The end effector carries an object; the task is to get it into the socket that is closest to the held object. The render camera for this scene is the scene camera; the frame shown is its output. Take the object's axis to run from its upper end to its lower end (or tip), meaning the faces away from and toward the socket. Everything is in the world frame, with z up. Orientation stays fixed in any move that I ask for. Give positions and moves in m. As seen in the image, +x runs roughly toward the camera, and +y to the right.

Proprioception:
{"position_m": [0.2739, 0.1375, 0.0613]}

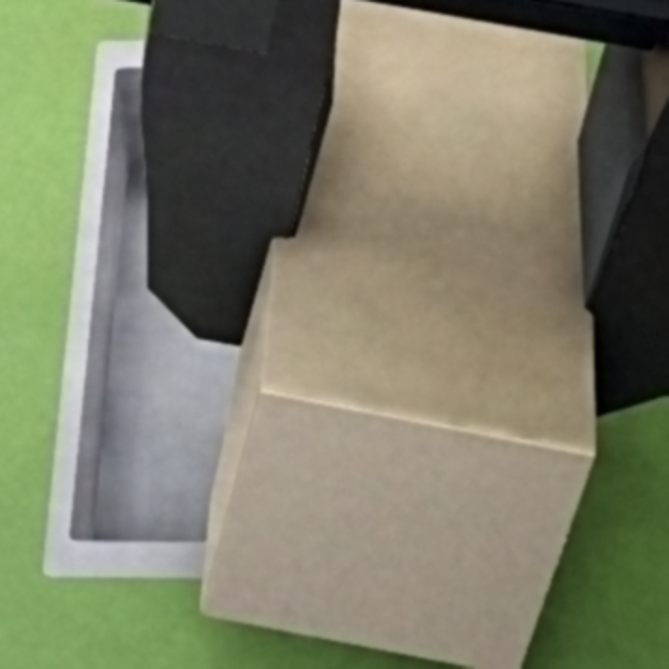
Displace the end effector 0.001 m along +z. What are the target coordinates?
[0.2739, 0.1375, 0.0623]
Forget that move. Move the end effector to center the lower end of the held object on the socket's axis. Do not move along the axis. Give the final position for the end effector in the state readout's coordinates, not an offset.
[0.2473, 0.1252, 0.0613]
